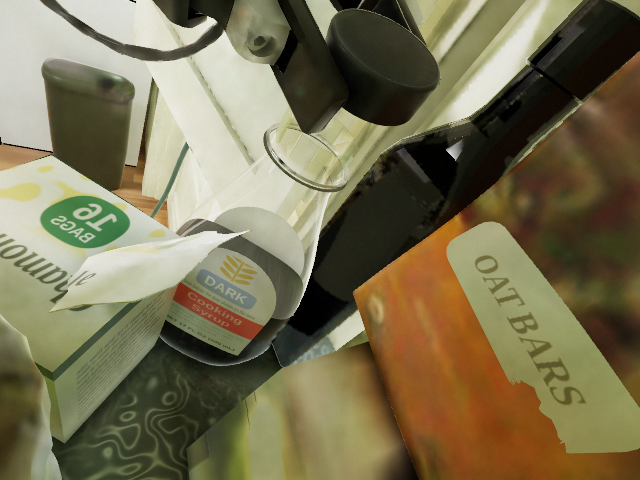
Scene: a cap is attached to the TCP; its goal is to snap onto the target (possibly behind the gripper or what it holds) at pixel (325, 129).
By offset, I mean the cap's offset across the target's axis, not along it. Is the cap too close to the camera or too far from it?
Too close
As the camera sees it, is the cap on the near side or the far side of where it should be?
the near side
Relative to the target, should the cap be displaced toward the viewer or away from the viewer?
Away from the viewer
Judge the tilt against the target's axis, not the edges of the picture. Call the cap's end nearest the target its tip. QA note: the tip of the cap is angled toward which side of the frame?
Right
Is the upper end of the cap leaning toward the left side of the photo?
Yes
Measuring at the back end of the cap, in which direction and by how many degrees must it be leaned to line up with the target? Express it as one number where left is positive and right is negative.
-4°
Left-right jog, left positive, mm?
4.8 mm
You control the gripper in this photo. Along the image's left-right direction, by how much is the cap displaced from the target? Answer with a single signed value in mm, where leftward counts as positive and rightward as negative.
-4.8 mm
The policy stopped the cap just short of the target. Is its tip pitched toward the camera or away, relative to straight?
Its tip is pitched away from the camera.
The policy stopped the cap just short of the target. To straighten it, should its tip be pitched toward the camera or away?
Its tip should be pitched toward the camera.
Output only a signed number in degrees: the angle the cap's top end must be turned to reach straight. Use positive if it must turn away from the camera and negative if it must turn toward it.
13
